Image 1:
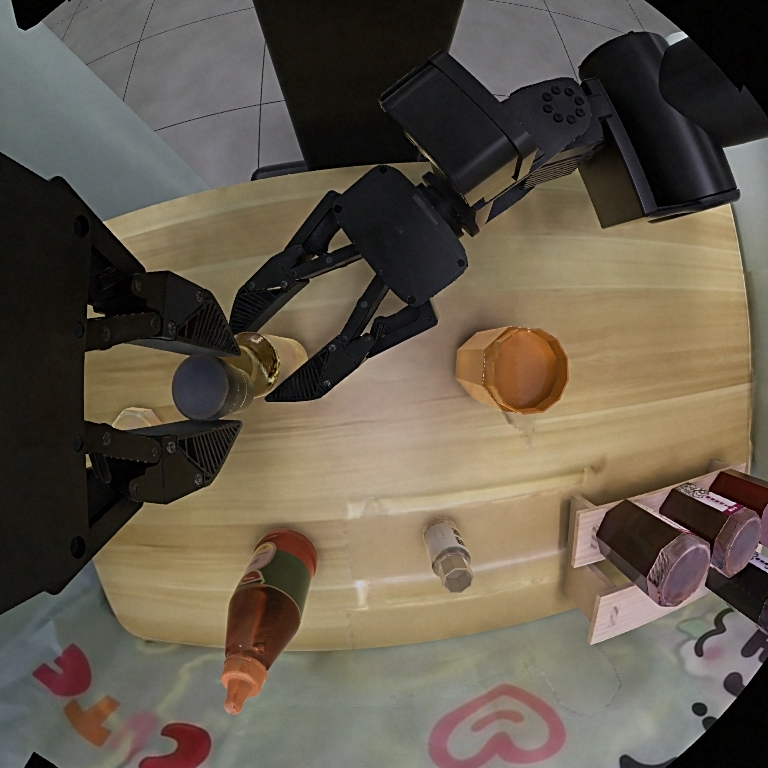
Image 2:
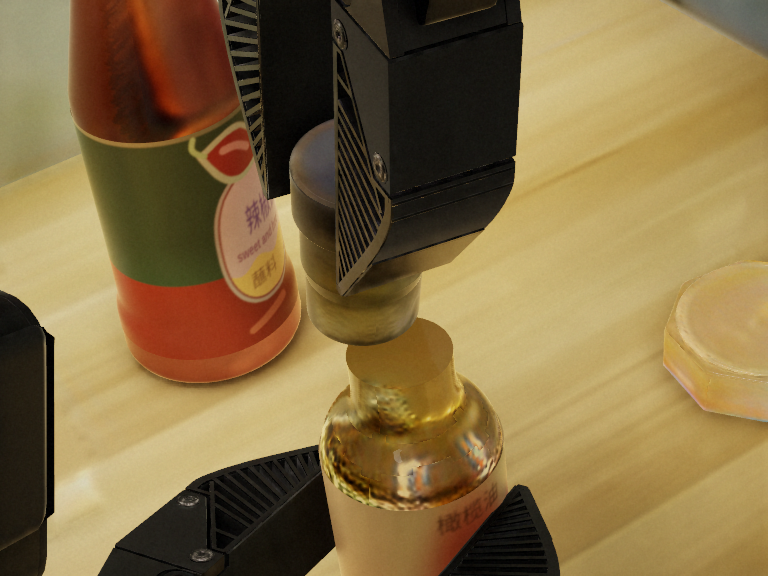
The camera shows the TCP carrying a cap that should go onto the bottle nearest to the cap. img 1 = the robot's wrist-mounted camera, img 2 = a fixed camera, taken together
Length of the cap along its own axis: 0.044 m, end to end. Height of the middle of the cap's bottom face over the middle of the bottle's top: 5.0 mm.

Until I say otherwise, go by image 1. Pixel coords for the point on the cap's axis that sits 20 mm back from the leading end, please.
[220, 389]

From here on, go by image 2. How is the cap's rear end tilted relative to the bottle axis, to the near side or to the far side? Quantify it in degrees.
5 degrees to the near side

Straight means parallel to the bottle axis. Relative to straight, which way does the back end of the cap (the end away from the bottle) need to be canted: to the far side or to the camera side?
Far side

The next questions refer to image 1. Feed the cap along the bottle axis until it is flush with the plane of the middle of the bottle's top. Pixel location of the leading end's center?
[237, 390]

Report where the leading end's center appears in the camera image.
[234, 390]

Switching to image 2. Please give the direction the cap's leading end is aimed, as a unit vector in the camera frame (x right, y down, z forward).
[-0.01, 0.72, 0.70]

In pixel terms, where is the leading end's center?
[363, 305]

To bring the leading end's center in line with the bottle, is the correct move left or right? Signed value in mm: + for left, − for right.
-6.8

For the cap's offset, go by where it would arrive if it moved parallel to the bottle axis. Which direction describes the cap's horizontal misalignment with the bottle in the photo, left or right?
Left

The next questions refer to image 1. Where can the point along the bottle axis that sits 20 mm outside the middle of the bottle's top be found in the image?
[221, 368]

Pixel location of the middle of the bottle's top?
[233, 367]

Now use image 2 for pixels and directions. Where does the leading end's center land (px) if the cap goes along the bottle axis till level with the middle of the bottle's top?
[365, 321]

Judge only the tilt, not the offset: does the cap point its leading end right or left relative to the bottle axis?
left

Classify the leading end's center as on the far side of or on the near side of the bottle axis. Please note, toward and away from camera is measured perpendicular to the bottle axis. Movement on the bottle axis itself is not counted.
far side

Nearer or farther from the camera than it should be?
farther

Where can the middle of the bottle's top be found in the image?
[399, 351]

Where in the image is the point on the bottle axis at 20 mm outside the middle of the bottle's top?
[390, 284]
